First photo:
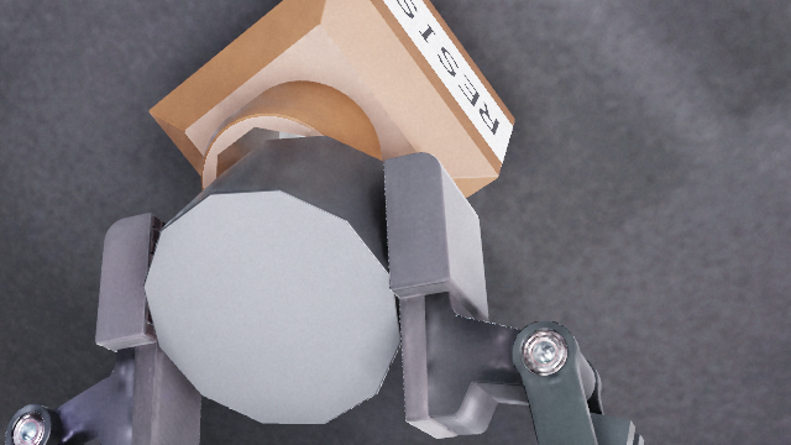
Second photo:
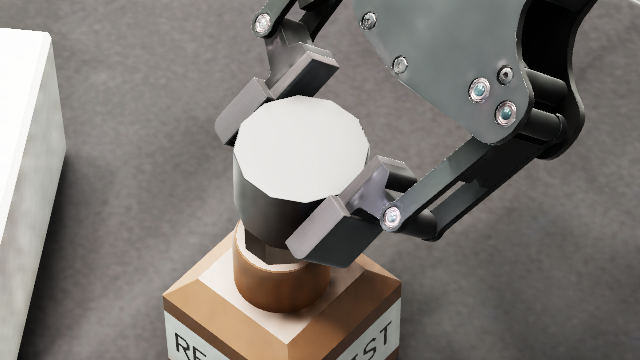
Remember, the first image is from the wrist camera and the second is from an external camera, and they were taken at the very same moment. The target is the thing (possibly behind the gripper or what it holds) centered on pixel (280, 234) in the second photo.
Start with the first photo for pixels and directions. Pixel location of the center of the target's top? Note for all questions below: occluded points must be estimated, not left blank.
[274, 190]
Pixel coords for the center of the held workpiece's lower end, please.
[316, 244]
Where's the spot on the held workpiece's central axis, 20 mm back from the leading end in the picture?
[274, 306]
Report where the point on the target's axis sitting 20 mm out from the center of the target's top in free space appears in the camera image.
[227, 240]
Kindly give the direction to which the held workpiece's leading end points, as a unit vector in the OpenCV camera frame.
[0.20, -0.39, 0.90]
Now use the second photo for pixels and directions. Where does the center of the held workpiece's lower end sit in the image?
[300, 198]
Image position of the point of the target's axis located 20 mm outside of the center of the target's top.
[279, 189]
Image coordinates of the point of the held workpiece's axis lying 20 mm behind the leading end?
[301, 152]
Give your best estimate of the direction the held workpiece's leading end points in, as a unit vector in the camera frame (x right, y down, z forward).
[-0.02, 0.60, 0.80]
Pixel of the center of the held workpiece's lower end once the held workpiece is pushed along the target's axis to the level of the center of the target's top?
[300, 207]
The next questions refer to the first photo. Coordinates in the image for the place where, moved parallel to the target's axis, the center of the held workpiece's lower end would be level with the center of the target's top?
[323, 234]
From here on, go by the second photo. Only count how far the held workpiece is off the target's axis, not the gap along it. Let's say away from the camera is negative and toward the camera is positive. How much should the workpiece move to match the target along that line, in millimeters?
+9 mm
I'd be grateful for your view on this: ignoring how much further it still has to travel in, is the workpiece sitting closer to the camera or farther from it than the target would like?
farther
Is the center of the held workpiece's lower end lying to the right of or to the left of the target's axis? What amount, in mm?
Right, 5 mm
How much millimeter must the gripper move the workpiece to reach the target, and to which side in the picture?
5 mm to the left
